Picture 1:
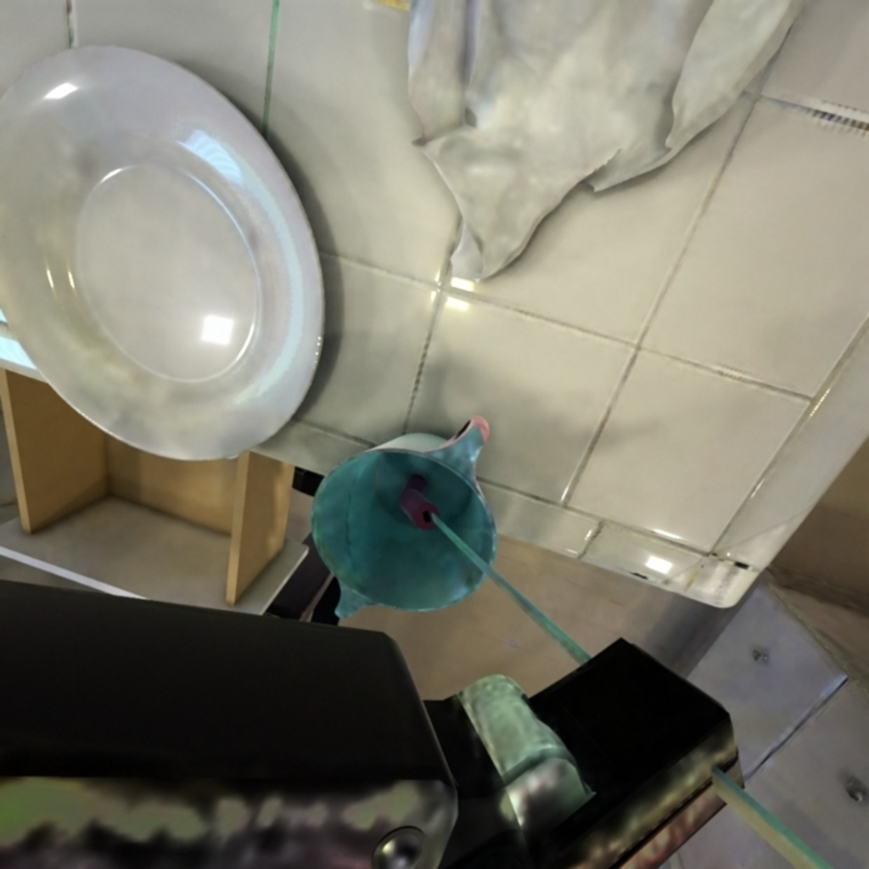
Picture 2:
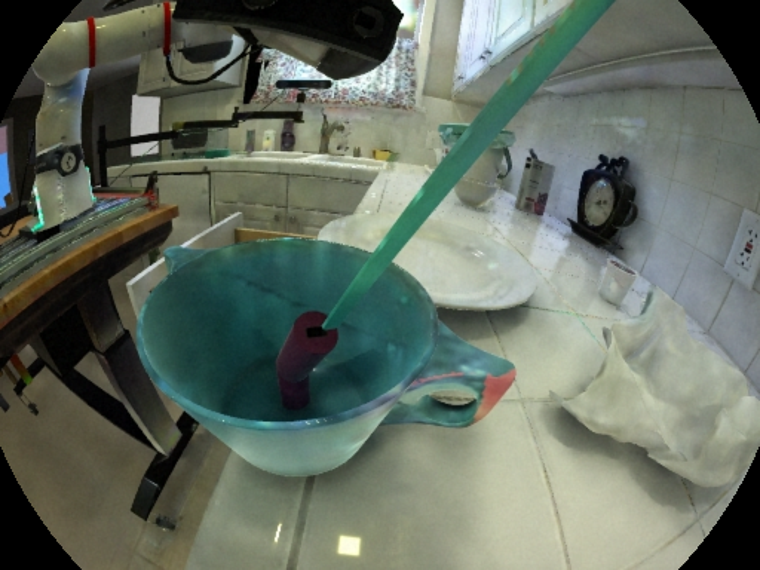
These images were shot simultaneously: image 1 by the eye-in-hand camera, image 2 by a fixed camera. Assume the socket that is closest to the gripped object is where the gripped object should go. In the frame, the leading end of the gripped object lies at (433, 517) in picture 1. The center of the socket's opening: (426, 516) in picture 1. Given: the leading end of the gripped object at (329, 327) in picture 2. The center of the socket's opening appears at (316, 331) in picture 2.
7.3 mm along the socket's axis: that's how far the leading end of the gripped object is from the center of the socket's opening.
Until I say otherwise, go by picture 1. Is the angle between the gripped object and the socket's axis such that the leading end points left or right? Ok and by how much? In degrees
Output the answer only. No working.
left, 1 degree
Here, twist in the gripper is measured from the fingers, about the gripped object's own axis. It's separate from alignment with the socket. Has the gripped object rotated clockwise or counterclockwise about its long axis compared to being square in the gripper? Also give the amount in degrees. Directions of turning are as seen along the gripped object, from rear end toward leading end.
counterclockwise, 2 degrees
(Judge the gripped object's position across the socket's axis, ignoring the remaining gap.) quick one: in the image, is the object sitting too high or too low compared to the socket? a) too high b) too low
a
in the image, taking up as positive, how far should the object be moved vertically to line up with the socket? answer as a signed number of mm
-1.7 mm
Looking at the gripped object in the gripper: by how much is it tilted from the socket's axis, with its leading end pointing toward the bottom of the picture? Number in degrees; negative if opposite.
0
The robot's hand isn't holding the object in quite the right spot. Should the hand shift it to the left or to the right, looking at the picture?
It should shift it to the left.
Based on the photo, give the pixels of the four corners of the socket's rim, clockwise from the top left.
(422, 512), (427, 510), (431, 520), (425, 523)
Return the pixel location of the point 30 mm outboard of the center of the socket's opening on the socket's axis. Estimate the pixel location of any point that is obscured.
(446, 536)
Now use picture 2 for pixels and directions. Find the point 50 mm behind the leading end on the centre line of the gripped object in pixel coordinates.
(442, 189)
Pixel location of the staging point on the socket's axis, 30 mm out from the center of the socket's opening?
(356, 276)
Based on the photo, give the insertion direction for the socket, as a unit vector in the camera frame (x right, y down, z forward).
[-0.46, 0.52, 0.72]
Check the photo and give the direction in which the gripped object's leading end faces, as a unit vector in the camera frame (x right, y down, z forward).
[-0.46, 0.51, 0.73]
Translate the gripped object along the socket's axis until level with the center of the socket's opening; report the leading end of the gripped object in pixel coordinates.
(321, 337)
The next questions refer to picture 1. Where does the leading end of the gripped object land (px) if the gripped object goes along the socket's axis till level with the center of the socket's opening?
(429, 513)
